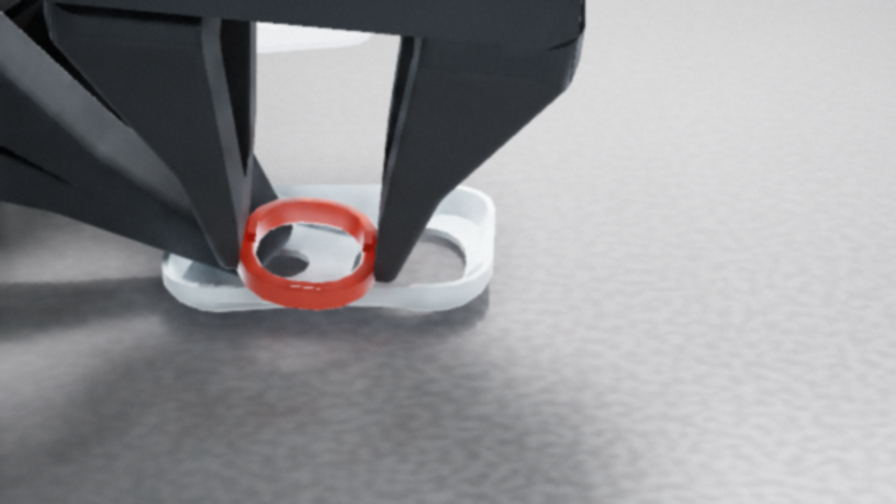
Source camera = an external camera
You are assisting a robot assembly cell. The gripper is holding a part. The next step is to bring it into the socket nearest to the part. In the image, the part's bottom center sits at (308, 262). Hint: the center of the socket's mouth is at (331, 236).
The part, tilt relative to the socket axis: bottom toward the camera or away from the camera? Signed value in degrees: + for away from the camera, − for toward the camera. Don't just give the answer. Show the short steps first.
If it were straight, the part would be seen about 62° from end-on
It's seen about 59° from end-on
Its top leans 62 - 59 = 3° toward the camera, so its bottom points away from the camera
Answer: 3
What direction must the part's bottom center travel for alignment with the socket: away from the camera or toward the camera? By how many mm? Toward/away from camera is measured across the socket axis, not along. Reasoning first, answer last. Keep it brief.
Bottom at (308, 262), socket at (331, 236)
Gap along the axis ≈ 3.1 mm
Pushed straight in, it lands at (309, 279)
Its miss has a component of 42.1 px toward the camera
Scale that way ≈ 2.95 px/mm
Offset = 42.1 / 2.95 = 14.3 mm
Answer: 14.3 mm away
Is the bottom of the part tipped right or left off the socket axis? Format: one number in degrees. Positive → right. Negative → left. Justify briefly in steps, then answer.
Bottom at (308, 262)
10 mm back along its center line: (312, 207)
If it were straight, that would be at (304, 205)
The difference has a component of 7.5 px right
At about 6.48 px/mm, that's 7.5 / 6.48 = 1.2 mm
Its top leans asin(1.2 / 10) = 7° that way, so its bottom points left
Answer: -7
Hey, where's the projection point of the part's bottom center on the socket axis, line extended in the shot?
(330, 219)
